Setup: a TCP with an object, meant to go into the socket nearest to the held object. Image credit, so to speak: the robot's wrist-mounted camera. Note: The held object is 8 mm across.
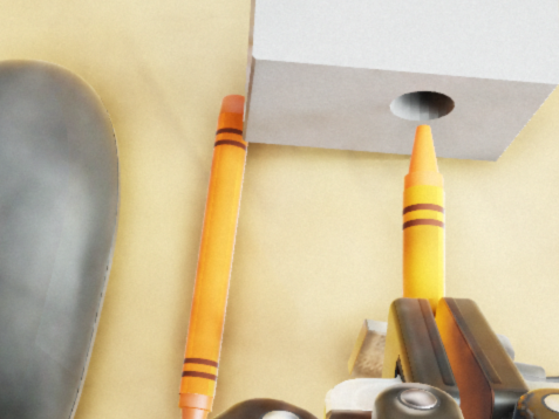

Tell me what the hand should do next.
It's lined up and straight, so push it straight in.
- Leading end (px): (423, 126)
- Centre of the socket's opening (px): (422, 106)
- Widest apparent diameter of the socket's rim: 65 px
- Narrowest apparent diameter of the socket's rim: 30 px
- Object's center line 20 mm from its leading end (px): (423, 222)
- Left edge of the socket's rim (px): (389, 107)
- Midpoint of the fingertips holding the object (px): (424, 344)
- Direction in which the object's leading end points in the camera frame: [0.04, -0.97, 0.23]
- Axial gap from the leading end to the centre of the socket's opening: 5.1 mm
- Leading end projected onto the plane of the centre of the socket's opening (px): (423, 102)
